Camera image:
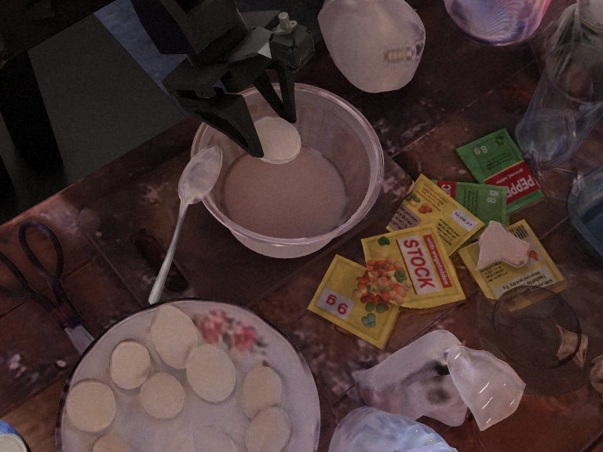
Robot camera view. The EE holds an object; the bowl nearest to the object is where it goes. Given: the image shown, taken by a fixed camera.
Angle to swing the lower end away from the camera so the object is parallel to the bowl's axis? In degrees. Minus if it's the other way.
-1.3

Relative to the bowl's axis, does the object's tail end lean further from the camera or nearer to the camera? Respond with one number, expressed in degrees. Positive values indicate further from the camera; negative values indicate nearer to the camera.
-1.3

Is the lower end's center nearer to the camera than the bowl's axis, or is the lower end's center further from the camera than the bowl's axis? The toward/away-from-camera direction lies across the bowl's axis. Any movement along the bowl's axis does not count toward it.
further

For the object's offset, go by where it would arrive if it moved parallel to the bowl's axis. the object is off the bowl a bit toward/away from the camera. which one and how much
away, 8 mm

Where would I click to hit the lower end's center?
(273, 141)

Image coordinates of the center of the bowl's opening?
(288, 158)

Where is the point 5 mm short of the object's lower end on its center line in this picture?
(273, 138)

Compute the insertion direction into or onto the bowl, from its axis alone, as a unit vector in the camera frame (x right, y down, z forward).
[-0.07, 0.49, 0.87]

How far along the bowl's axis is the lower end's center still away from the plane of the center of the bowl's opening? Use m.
0.014 m

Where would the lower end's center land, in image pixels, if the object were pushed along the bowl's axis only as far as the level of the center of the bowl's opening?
(273, 150)
